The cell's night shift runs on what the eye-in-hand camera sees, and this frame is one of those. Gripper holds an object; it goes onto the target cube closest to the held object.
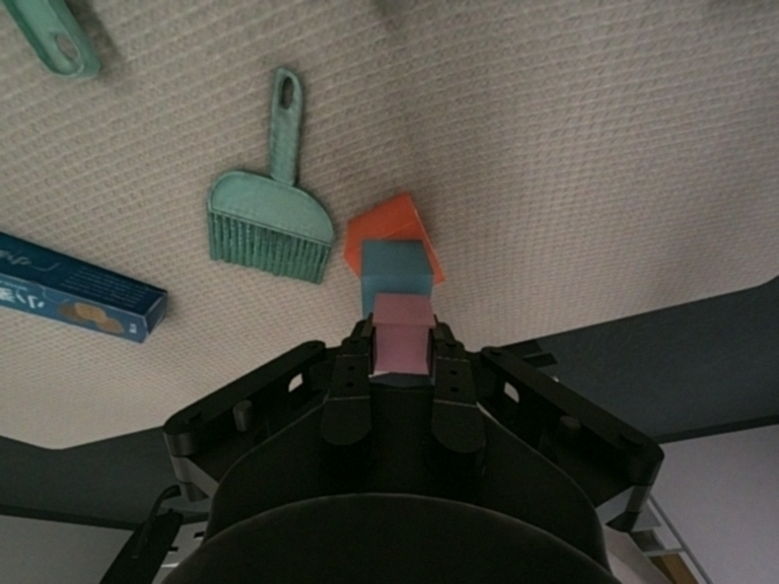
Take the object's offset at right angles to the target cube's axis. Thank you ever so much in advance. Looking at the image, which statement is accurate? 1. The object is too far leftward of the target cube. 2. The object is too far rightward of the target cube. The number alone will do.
2

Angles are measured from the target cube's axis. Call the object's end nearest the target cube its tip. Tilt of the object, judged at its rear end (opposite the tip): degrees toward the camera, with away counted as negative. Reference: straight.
15°

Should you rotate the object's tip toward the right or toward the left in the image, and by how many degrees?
Toward the left, 5°

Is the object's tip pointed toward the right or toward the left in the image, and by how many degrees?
Toward the right, 5°
